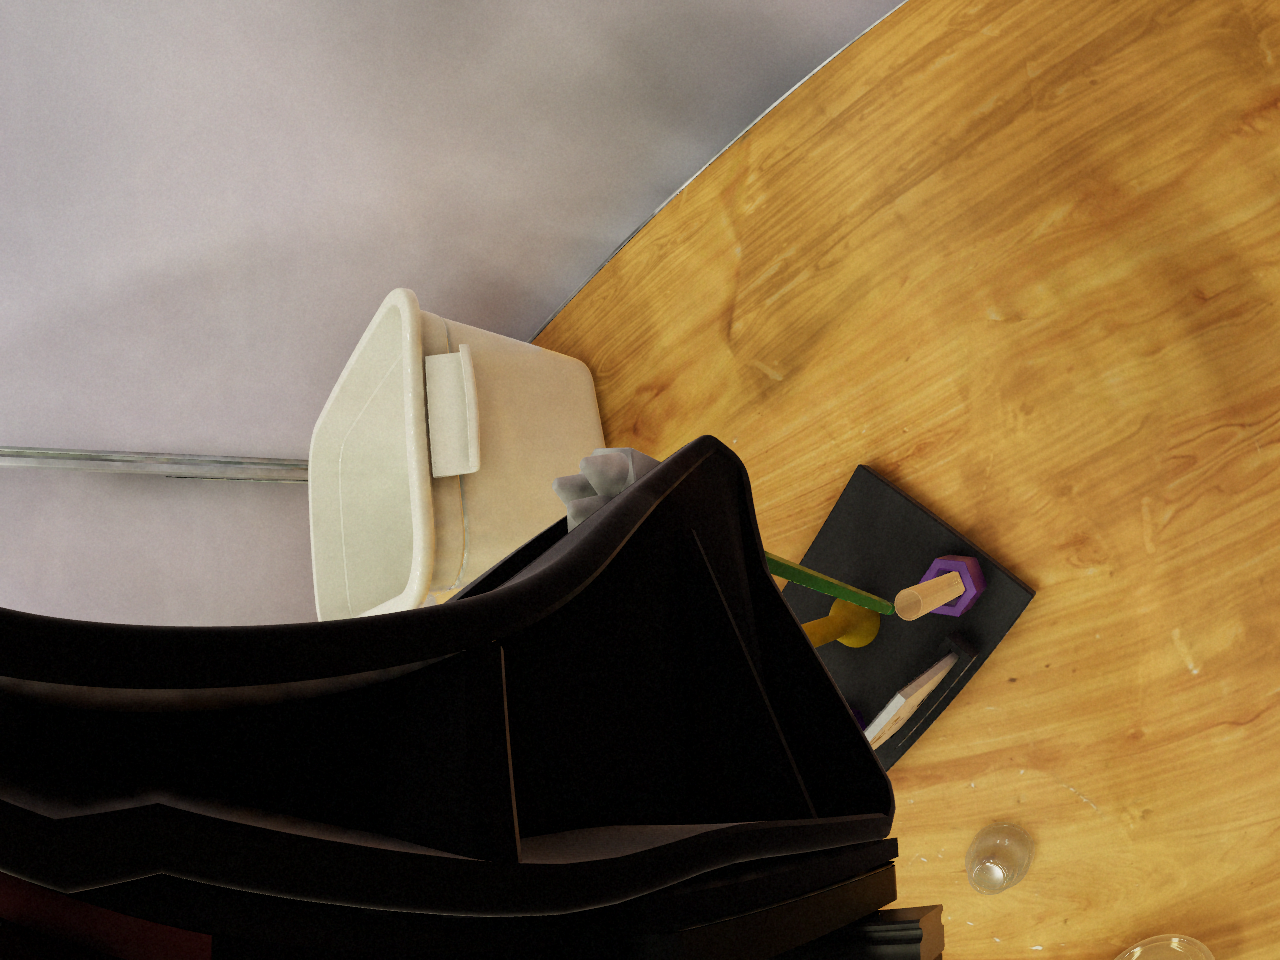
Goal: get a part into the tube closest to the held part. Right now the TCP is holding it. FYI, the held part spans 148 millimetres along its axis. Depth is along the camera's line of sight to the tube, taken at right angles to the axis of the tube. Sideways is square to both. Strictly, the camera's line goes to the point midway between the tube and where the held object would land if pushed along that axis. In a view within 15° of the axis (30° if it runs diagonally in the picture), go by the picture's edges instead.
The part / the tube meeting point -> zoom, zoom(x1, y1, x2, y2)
zoom(830, 560, 930, 660)
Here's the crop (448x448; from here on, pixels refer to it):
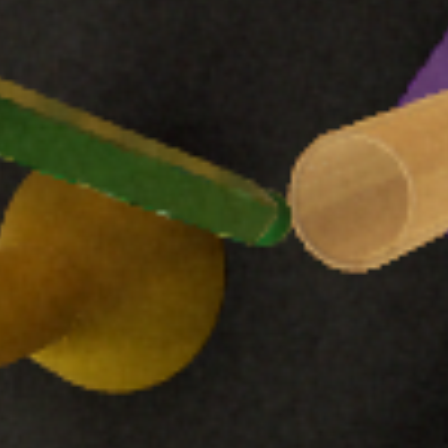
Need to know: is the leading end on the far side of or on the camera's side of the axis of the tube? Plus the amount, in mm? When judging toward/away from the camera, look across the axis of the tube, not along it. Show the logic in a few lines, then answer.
Leading end at [275, 221], tube at [353, 200]
Gap along the axis ≈ 14.5 mm
Pushed straight in, it lands at [336, 196]
Its miss has a component of 14.7 px away from the camera
Scale that way ≈ 10.53 px/mm
Offset = 14.7 / 10.53 = 1.4 mm
Answer: Far side, 1.4 mm
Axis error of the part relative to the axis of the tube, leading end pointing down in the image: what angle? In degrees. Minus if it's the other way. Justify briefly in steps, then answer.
Leading end at [275, 221]
30 mm back along its center line: [128, 166]
If it were straight, that would be at [123, 283]
The difference has a component of 105.9 px up in the image
At about 13.57 px/mm, that's 105.9 / 13.57 = 7.8 mm
Its tail end leans asin(7.8 / 30) = 15° that way, so its leading end points down in the image
Answer: 15
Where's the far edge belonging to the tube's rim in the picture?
[301, 221]
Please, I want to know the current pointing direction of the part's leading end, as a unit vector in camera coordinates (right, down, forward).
[0.71, 0.32, 0.63]
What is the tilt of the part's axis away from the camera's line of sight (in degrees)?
23 degrees
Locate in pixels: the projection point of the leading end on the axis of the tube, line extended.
[293, 225]
